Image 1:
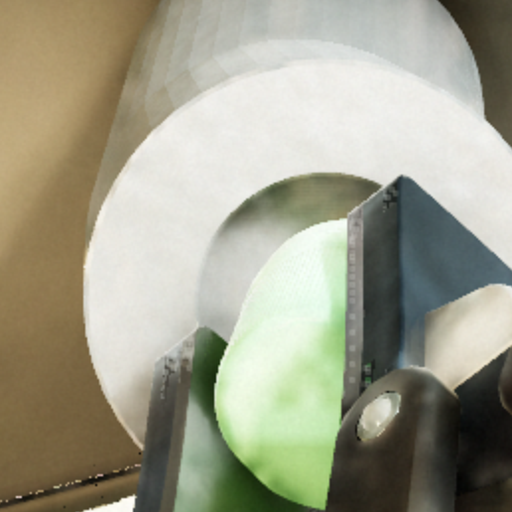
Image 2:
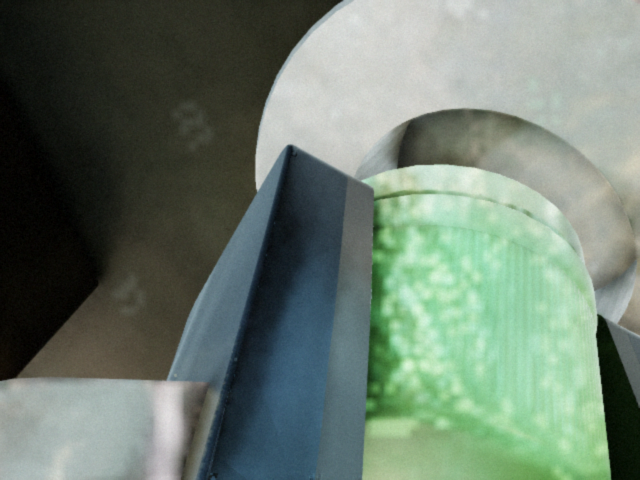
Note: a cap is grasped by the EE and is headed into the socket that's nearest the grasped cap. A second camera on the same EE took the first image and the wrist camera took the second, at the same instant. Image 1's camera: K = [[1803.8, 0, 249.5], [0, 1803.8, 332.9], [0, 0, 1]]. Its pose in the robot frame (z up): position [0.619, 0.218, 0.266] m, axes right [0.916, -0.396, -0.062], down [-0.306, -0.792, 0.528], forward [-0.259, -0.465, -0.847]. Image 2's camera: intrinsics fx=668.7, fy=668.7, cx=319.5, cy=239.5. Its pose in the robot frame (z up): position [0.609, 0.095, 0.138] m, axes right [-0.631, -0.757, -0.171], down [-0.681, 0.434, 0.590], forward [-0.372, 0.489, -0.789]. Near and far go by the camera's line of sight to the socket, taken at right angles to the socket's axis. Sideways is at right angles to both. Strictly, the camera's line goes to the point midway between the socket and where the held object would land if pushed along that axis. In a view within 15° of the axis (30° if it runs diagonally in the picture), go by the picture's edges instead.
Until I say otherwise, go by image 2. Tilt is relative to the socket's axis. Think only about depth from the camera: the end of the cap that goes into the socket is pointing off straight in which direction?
Toward the camera
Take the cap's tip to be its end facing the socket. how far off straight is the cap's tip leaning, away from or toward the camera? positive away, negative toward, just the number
-4°
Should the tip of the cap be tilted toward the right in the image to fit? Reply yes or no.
yes
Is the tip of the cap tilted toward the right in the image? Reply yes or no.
no
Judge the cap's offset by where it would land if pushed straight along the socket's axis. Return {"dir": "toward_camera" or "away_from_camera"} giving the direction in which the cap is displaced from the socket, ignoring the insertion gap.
{"dir": "toward_camera"}
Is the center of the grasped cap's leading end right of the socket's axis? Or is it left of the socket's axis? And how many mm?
1.8 mm left
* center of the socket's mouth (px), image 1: [323, 300]
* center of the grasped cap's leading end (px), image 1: [360, 317]
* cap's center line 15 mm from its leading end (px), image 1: [339, 380]
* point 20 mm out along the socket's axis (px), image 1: [346, 338]
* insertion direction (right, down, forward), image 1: [-0.08, -0.23, 0.97]
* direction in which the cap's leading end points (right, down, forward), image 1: [0.20, -0.47, 0.86]
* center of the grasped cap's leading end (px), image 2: [440, 268]
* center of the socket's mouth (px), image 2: [476, 249]
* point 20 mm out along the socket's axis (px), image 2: [396, 366]
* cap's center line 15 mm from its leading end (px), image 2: [428, 408]
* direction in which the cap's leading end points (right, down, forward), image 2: [0.19, -0.70, 0.69]
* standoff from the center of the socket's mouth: 9.1 mm
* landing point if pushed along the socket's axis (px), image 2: [473, 222]
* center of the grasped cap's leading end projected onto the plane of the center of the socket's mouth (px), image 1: [349, 300]
